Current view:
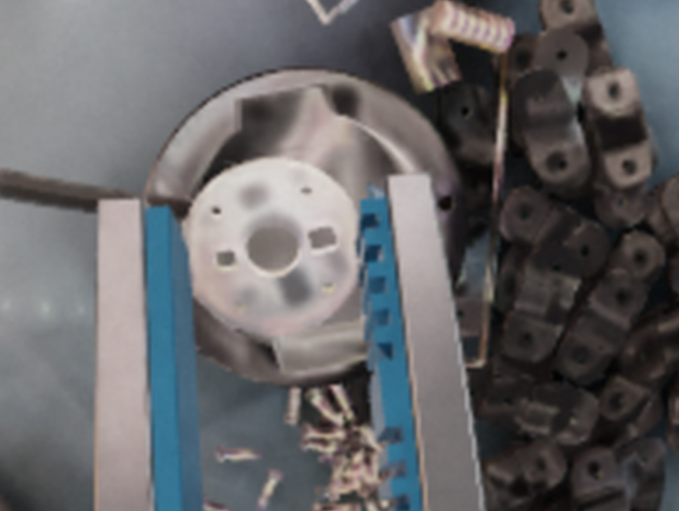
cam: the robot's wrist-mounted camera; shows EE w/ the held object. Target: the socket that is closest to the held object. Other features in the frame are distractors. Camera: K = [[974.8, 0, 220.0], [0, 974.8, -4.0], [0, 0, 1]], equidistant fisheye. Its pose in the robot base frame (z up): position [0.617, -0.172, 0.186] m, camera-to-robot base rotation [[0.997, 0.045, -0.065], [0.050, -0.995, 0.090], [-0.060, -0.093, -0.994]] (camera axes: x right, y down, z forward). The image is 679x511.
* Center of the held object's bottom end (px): (272, 246)
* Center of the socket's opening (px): (304, 232)
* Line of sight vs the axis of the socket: 8.6 degrees
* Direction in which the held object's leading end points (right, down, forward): [0.05, -0.02, 1.00]
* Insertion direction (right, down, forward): [0.06, 0.09, 0.99]

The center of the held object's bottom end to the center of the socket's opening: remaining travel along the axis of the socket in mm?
Hard to tell when looking along the axis: probably 3 to 19 mm. A look from the side would settle it.
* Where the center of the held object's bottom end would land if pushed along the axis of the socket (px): (273, 234)
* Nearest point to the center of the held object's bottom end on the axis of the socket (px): (306, 243)

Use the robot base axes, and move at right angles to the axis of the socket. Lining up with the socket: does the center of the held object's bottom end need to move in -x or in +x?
+x

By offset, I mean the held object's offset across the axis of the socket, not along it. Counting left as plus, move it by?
-4.9 mm

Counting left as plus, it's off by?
4.9 mm

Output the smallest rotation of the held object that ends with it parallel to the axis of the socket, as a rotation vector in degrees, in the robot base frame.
[-6, -1, 0]

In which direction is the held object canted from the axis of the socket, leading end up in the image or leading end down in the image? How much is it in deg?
Can't tell exactly from this view: somewhere between 11.0 degrees up and 22.0 degrees down. I'd look again from closer, or from another side.

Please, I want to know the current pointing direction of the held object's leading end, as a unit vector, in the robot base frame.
[-0.02, 0.11, -0.99]

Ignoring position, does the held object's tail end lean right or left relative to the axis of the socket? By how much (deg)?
Hard to tell from this view: probably between 22.0 degrees left and 11.0 degrees right. I'd look again from closer, or from another side.

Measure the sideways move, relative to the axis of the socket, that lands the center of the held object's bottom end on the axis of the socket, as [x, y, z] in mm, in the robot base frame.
[4.8, 0.7, 0.0]
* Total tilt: 6.5 degrees
